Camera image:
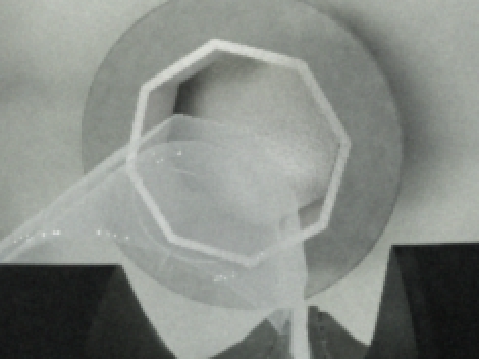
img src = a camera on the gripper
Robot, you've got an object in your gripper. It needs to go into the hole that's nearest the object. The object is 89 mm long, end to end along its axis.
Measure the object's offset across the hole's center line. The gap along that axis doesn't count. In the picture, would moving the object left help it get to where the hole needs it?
No
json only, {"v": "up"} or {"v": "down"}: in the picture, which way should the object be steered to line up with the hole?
{"v": "up"}
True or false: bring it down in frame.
False
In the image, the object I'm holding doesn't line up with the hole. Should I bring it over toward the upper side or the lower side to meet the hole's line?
upper
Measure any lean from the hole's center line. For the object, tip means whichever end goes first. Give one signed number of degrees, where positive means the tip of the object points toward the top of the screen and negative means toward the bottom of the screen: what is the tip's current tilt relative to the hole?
12
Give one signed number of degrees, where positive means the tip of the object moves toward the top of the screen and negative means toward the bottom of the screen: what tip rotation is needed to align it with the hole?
-12
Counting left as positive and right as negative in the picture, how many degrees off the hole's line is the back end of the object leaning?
-4°
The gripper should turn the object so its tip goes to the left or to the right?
So the tip goes to the right.
